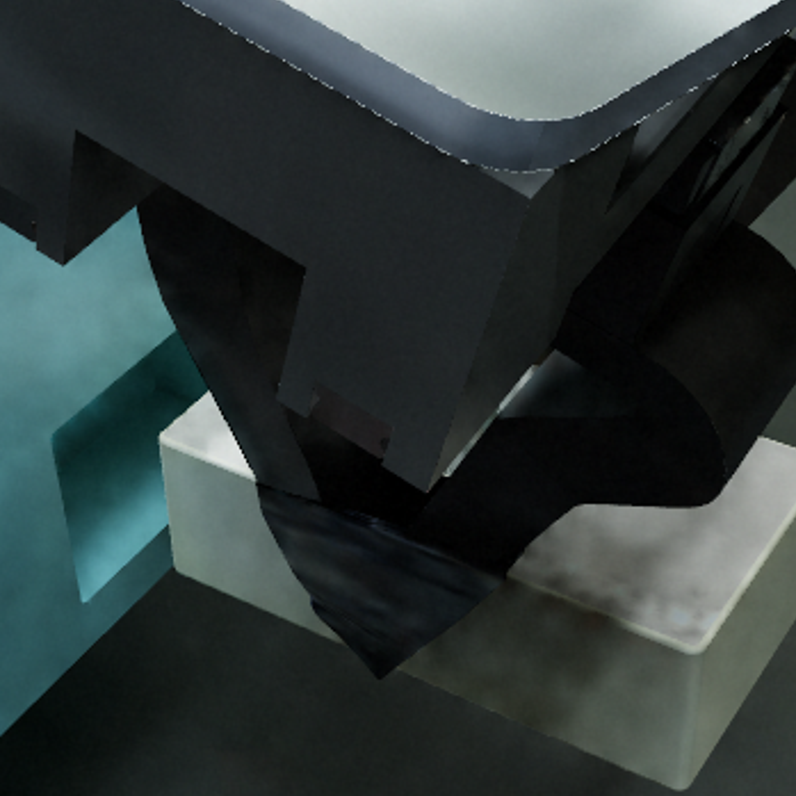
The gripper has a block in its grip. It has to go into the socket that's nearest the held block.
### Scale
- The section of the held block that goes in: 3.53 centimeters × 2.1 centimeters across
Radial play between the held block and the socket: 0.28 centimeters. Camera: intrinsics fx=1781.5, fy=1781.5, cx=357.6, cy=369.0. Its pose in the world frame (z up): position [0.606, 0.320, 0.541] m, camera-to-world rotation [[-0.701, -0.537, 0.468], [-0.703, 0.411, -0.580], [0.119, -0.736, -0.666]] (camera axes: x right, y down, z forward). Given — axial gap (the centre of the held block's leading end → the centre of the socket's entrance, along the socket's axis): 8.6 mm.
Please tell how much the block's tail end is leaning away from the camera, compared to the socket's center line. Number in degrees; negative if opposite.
-0.2
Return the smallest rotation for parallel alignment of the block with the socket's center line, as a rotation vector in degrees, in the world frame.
[0, 1, 1]
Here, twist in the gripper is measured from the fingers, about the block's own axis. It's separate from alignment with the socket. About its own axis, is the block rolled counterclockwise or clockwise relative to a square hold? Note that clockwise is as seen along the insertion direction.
Clockwise
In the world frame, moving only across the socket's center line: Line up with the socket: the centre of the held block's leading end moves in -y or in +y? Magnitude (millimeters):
+y, 4.4 mm
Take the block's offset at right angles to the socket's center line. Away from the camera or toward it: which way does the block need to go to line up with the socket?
toward
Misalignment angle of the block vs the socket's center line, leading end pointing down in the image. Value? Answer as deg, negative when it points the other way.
-1.0
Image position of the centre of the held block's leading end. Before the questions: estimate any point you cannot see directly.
(245, 428)
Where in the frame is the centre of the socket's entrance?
(169, 431)
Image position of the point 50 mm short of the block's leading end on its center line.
(601, 563)
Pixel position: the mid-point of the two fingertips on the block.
(440, 506)
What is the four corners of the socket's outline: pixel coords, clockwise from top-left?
(49, 435), (252, 265), (269, 427), (82, 605)
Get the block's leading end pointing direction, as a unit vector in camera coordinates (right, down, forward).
[-0.84, -0.29, 0.46]
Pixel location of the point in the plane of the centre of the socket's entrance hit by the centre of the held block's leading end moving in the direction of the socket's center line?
(190, 409)
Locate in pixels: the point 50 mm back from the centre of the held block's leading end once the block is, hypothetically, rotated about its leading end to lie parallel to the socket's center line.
(604, 556)
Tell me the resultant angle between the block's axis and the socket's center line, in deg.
1.0°
